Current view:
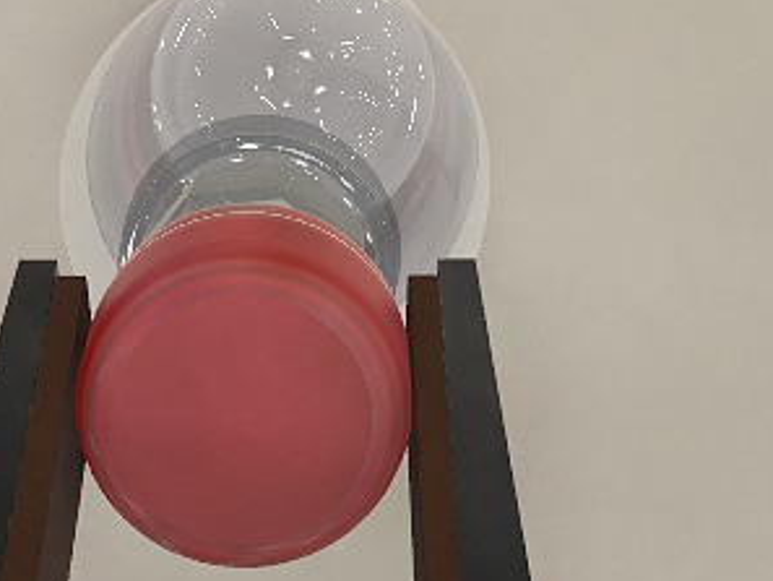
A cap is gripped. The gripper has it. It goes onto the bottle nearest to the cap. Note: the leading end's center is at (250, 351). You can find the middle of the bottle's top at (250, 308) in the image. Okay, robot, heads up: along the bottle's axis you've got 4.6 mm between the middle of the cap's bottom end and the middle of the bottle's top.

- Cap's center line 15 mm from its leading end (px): (243, 407)
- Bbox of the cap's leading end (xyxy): [96, 201, 404, 498]
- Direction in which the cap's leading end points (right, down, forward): [0.00, -0.14, 0.99]
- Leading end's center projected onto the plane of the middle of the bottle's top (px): (252, 339)
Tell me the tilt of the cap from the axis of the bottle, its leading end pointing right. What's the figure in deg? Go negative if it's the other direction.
-1
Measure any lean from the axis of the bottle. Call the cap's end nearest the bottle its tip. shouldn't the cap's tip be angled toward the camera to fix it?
no
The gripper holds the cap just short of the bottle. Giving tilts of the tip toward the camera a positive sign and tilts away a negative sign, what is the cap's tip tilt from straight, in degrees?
+4°
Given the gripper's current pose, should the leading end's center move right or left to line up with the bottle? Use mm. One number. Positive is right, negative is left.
-0.9
